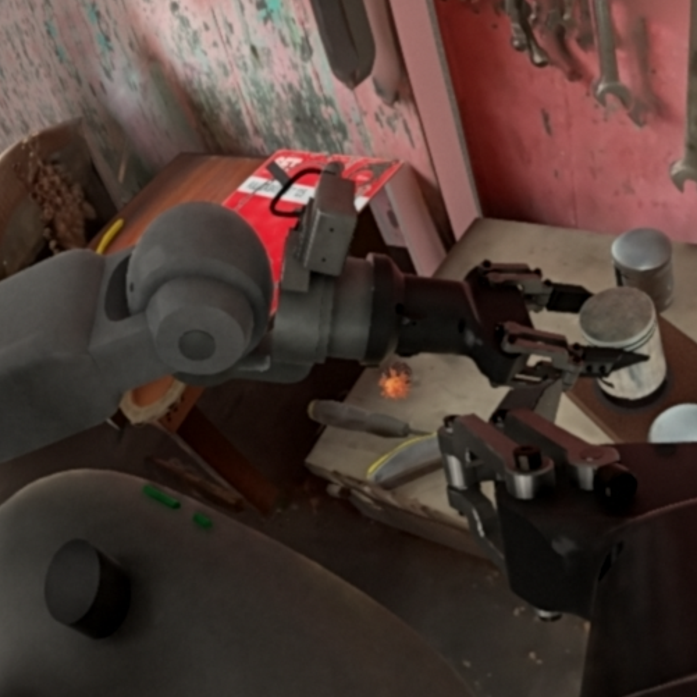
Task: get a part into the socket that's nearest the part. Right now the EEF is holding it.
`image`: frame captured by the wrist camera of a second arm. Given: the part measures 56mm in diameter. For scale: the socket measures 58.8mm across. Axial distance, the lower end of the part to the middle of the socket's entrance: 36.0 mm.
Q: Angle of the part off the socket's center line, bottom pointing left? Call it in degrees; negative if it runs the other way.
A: -4.3
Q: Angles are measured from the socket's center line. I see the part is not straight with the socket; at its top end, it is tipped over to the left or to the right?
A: It is tipped to the left.
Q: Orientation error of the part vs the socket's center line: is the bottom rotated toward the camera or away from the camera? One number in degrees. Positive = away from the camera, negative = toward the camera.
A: -0.7
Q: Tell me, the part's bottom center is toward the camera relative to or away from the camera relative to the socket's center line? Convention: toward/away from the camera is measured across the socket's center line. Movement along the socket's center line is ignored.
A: toward
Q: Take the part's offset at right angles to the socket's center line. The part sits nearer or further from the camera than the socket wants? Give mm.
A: Nearer, 15.9 mm.
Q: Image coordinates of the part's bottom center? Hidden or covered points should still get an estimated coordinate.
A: [631, 370]
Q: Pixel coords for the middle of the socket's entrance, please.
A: [633, 380]
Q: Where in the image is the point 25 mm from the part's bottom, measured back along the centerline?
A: [626, 351]
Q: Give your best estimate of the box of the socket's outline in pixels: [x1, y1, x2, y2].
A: [599, 353, 667, 408]
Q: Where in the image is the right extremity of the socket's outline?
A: [666, 375]
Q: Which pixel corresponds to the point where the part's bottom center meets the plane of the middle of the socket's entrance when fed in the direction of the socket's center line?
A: [634, 395]
